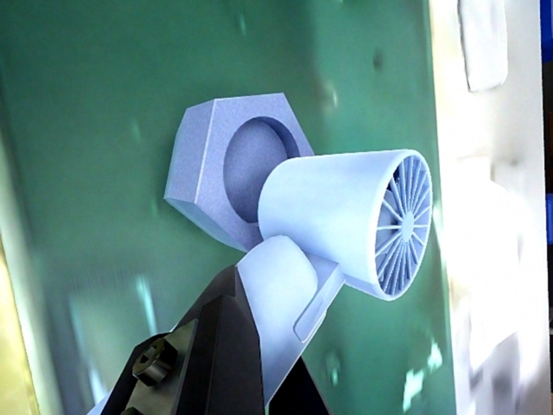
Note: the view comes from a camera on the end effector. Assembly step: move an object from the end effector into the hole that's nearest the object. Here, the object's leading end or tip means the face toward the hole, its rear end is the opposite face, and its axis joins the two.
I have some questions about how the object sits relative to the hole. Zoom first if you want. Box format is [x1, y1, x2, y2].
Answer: [180, 70, 490, 380]
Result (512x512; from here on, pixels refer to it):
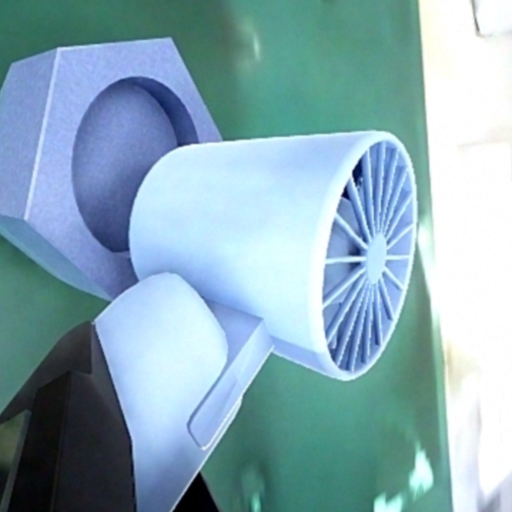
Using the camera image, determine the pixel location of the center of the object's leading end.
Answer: (191, 227)
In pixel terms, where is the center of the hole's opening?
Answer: (146, 170)
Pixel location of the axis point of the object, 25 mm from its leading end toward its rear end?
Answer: (257, 238)
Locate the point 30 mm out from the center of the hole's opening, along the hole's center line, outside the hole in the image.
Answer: (225, 173)
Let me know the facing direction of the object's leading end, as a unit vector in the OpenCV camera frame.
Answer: [-0.67, -0.12, 0.73]
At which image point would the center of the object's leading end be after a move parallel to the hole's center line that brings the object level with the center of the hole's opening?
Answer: (163, 223)
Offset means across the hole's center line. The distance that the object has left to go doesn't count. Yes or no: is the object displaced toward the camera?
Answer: No
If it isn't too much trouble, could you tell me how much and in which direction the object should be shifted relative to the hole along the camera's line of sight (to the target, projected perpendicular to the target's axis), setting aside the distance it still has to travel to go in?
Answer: 10.2 mm toward the camera
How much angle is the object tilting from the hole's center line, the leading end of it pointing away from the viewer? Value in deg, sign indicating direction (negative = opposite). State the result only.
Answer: +4.6
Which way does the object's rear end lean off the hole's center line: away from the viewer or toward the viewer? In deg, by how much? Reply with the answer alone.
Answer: 4.6° toward
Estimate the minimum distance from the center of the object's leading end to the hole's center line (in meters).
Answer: 0.0195
